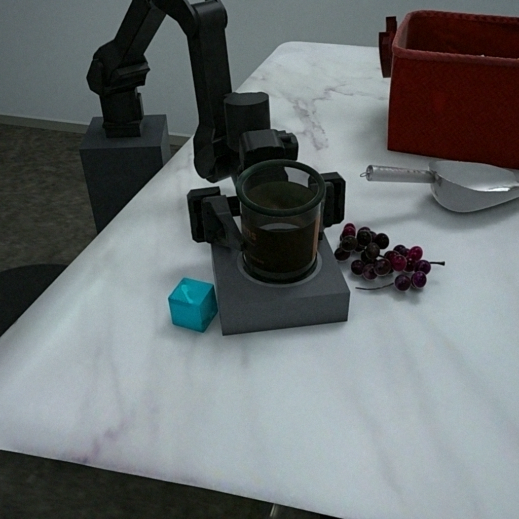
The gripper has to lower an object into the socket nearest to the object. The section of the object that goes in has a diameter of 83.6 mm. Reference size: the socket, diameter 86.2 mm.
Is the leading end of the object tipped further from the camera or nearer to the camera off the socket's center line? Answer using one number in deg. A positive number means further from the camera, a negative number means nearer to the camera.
7.6
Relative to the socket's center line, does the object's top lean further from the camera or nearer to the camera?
Nearer
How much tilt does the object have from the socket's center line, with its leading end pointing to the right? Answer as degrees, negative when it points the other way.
-0.1
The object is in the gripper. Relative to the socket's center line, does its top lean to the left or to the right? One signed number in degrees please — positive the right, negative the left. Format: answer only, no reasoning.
0.1
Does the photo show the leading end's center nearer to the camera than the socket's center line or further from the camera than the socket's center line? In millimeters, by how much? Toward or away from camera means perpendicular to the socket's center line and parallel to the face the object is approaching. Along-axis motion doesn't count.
0 mm
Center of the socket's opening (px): (279, 260)
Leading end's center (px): (279, 256)
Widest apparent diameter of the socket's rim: 76 px
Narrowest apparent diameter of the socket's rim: 46 px
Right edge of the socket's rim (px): (317, 260)
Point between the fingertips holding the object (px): (283, 242)
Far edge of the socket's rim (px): (279, 238)
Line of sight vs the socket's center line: 53.2 deg
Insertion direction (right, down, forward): [0.01, 0.80, 0.60]
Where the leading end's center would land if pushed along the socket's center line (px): (279, 260)
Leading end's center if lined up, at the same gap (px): (279, 255)
